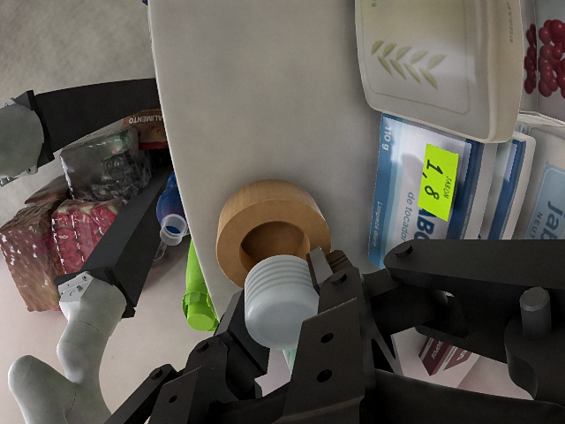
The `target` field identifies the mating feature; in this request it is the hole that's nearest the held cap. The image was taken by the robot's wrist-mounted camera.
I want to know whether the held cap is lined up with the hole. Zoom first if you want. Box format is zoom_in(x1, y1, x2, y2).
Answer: zoom_in(190, 180, 360, 350)
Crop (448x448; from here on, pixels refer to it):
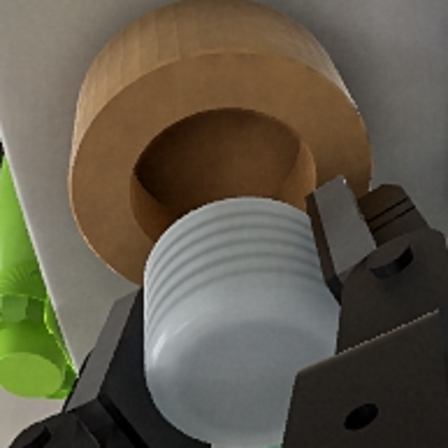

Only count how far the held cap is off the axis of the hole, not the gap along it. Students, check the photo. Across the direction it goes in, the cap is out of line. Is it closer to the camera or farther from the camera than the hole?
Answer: Farther

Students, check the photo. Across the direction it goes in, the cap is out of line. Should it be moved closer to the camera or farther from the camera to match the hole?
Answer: Closer

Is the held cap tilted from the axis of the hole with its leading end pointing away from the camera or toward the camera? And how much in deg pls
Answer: away, 7°

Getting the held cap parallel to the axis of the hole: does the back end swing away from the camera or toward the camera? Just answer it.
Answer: away

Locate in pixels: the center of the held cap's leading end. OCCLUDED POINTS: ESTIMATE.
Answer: (242, 282)

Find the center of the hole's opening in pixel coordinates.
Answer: (223, 191)

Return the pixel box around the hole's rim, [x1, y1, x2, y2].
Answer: [129, 107, 316, 263]

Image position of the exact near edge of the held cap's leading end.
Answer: (226, 198)

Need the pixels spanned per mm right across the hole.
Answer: 6.1

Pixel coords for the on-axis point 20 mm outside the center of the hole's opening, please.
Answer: (239, 272)

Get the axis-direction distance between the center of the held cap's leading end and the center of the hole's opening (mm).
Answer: 14.6 mm

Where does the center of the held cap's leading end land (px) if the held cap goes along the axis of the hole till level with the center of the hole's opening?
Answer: (230, 224)

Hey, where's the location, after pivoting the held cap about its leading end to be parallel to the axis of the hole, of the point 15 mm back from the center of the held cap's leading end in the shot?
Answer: (256, 353)
